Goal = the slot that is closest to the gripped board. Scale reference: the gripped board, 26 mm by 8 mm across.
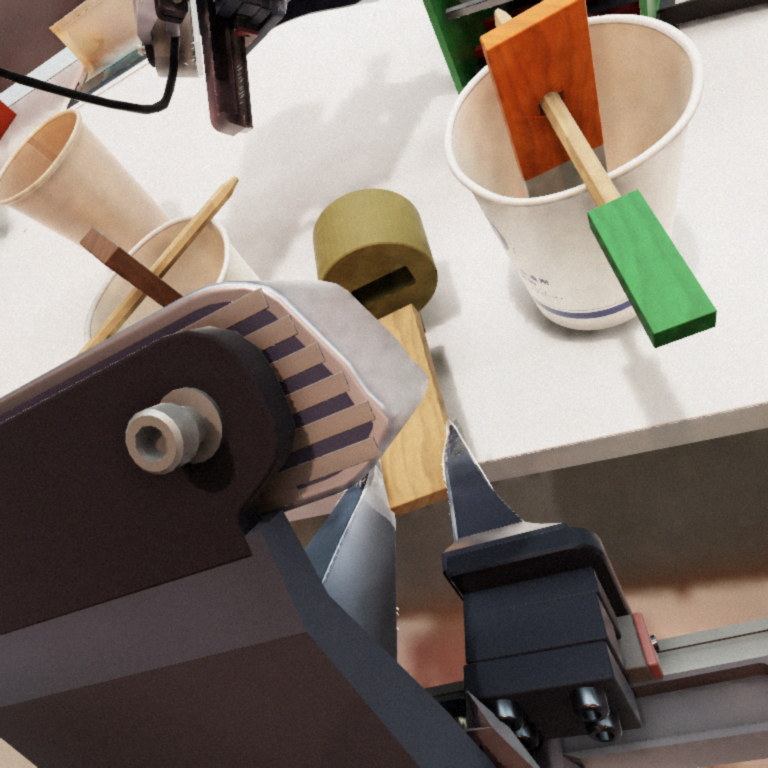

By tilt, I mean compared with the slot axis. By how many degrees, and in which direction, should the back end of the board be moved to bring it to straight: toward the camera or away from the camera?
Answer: 2°, away from the camera
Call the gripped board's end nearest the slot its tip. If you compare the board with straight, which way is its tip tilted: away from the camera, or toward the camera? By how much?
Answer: Away from the camera, 2 degrees
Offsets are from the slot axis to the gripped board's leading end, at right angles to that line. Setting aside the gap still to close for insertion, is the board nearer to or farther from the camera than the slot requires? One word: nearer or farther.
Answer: farther
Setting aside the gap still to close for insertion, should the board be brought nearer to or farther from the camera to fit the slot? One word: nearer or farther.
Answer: nearer
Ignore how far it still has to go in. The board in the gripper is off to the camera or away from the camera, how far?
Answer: Away from the camera, 6.3 mm.
